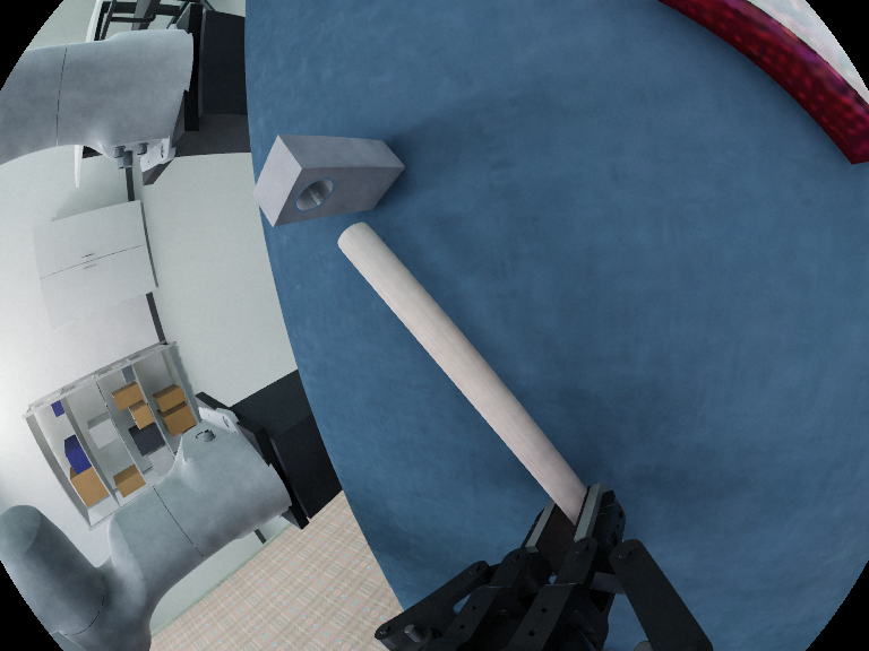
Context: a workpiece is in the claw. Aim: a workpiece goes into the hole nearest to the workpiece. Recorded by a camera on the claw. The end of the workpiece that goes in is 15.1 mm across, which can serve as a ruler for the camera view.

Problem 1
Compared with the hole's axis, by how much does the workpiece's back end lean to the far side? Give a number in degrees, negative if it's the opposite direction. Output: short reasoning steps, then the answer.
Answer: If it were straight, the workpiece would be seen about 67° from end-on
It's seen about 70° from end-on
Its back end leans 70 - 67 = 3° to the far side, so its leading end points to the near side
Answer: 3

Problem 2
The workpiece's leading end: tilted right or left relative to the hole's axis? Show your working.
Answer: Leading end at [350, 232]
50 mm back along its center line: [428, 327]
If it were straight, that would be at [423, 331]
The difference has a component of 6.3 px right
At about 2.61 px/mm, that's 6.3 / 2.61 = 2.4 mm
Its back end leans asin(2.4 / 50) = 3° that way, so its leading end points left
Answer: left

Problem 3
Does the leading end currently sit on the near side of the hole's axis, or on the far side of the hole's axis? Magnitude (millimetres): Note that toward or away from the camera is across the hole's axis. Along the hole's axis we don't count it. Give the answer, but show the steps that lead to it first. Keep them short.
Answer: Leading end at [350, 232], hole at [314, 195]
Gap along the axis ≈ 20.0 mm
Pushed straight in, it lands at [325, 198]
Its miss has a component of 8.6 px to the far side
Scale that way ≈ 1.2 px/mm
Offset = 8.6 / 1.2 = 7.2 mm
Answer: 7.2 mm to the far side
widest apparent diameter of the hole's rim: 42 px
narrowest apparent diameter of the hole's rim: 21 px
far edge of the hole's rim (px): [320, 203]
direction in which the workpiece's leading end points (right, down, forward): [-0.64, -0.77, -0.02]
